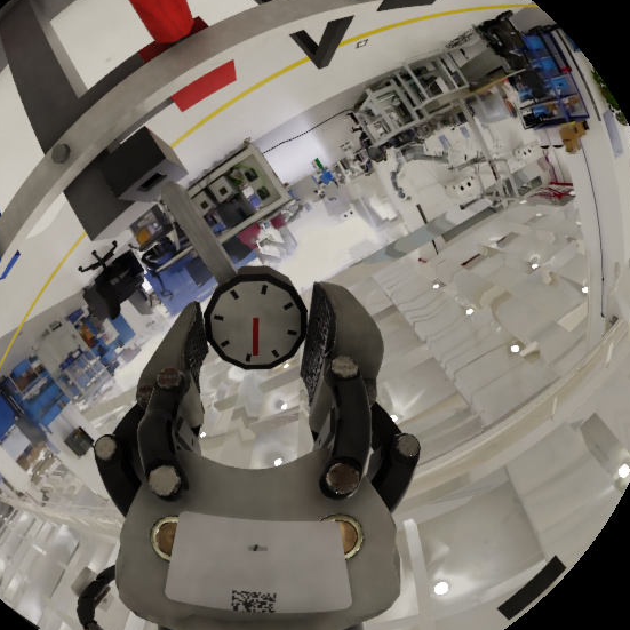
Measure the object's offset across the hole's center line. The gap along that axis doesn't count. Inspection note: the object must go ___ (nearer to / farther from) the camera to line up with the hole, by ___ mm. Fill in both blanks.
Farther from, 8.8 mm
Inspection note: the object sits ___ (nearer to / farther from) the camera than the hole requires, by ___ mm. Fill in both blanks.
Nearer to, 8.8 mm
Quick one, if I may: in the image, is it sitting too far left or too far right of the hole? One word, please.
right
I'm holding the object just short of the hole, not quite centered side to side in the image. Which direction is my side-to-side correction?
Leftward.
